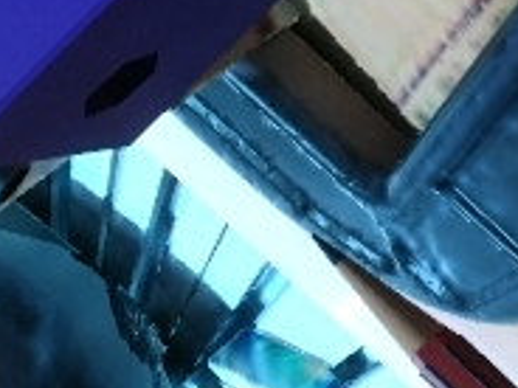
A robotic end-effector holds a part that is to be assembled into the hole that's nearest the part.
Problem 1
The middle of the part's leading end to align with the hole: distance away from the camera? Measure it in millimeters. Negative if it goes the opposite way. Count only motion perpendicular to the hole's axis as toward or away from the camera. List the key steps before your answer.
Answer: Leading end at (312, 235), hole at (121, 84)
Gap along the axis ≈ 26.2 mm
Pushed straight in, it lands at (140, 79)
Its miss has a component of 7.8 px away from the camera
Scale that way ≈ 2.47 px/mm
Offset = 7.8 / 2.47 = 3.2 mm
Answer: -3.2

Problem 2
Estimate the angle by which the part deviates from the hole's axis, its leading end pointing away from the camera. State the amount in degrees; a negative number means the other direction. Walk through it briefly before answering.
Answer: If it were straight, the part would be seen about 86° from end-on
It's seen about 74° from end-on
Its back end leans 86 - 74 = 12° toward the camera, so its leading end points away from the camera
Answer: 12
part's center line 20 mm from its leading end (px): (428, 343)
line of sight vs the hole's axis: 75°
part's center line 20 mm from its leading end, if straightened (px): (431, 342)
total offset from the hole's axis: 3.7 mm
